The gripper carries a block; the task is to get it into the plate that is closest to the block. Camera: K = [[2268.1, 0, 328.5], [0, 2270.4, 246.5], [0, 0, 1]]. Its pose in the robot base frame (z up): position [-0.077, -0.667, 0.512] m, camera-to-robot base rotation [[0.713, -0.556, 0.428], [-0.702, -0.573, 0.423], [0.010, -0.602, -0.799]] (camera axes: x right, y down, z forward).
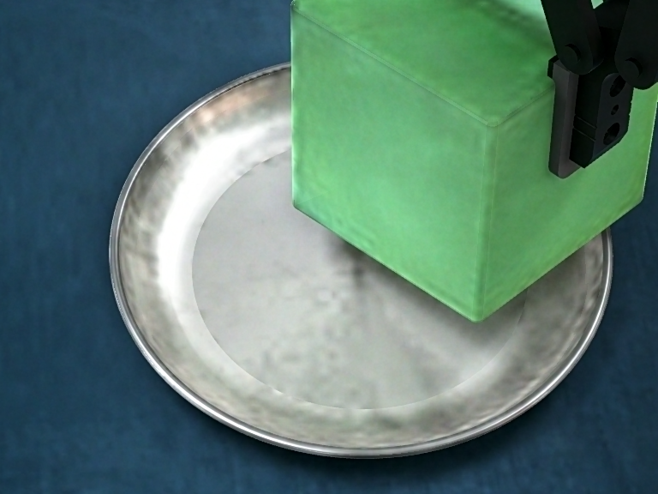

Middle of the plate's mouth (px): x=361, y=240
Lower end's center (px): x=467, y=204
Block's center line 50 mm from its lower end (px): x=477, y=65
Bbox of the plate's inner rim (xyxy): [118, 60, 602, 445]
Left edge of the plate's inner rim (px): x=120, y=225
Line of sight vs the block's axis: 46.2 degrees
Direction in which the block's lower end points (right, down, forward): [-0.01, 0.71, 0.71]
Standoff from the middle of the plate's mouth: 7.0 mm
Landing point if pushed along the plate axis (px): x=466, y=220
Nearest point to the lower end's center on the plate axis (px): x=361, y=225
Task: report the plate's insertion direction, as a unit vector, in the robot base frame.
[0.00, 0.00, -1.00]
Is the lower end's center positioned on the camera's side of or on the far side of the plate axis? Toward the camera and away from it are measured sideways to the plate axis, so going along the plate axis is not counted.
Far side
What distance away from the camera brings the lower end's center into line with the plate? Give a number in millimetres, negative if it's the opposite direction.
-9.6
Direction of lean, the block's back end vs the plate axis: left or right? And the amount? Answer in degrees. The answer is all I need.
Left, 0.6 degrees
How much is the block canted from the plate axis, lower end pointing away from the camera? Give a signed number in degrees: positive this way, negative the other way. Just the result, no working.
-8.0
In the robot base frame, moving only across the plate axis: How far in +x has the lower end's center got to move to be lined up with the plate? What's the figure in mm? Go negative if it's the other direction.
-26.0
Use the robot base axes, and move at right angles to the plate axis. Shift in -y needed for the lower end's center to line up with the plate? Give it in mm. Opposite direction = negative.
-15.2
